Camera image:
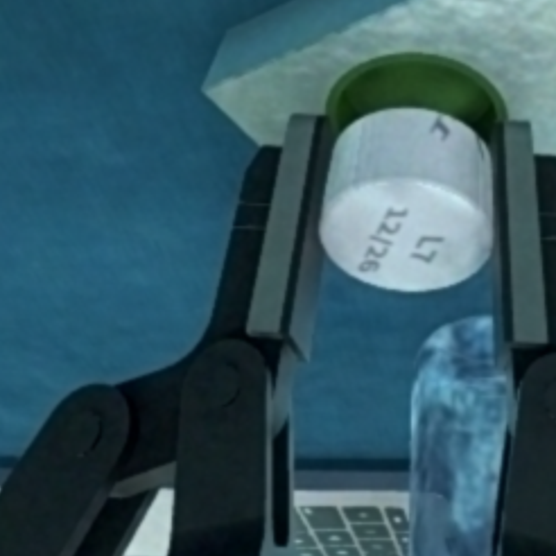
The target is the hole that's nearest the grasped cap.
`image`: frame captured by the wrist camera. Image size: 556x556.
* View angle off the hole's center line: 48.9 degrees

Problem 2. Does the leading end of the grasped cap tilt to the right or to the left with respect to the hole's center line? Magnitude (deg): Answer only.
Right, 0.4 degrees
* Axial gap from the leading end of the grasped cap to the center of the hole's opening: 11 mm
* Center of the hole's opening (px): [416, 120]
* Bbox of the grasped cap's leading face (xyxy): [332, 106, 492, 217]

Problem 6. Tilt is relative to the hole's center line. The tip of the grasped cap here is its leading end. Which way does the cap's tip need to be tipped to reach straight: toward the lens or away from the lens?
Toward the lens, by 2.5°.
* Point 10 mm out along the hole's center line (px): [412, 158]
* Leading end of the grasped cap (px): [411, 165]
